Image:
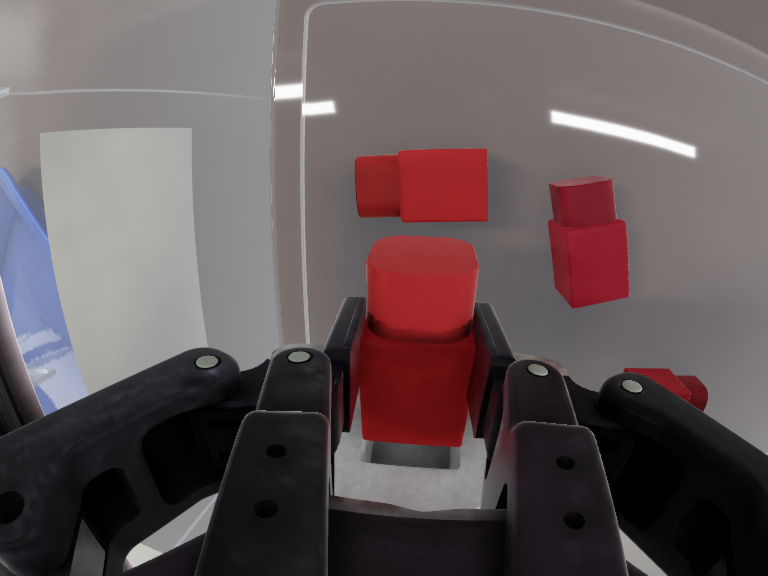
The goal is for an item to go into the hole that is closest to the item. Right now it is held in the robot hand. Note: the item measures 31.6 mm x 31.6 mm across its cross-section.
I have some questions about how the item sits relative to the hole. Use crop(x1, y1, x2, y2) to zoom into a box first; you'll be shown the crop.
crop(170, 140, 570, 540)
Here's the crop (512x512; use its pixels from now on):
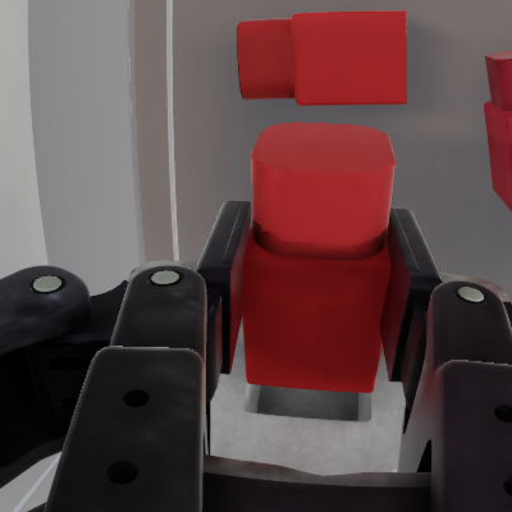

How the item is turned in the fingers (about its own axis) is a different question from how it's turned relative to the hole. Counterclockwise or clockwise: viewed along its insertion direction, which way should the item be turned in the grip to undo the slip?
It should be turned counterclockwise in the grip.

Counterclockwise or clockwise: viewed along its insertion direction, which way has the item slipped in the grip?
It has slipped clockwise in the grip.

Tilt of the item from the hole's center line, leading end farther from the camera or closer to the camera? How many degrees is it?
13° closer

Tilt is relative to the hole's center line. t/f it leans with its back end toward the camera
false

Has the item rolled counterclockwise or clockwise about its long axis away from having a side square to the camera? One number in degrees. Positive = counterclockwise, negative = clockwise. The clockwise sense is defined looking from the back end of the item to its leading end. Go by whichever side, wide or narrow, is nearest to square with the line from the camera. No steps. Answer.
-1
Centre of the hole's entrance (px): (311, 364)
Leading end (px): (313, 346)
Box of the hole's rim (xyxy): [241, 311, 371, 422]
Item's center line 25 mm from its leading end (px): (318, 271)
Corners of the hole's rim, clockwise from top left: (259, 311), (371, 319), (371, 422), (241, 411)
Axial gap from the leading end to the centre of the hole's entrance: 8.5 mm
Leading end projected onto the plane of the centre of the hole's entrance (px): (312, 362)
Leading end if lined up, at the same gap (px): (312, 347)
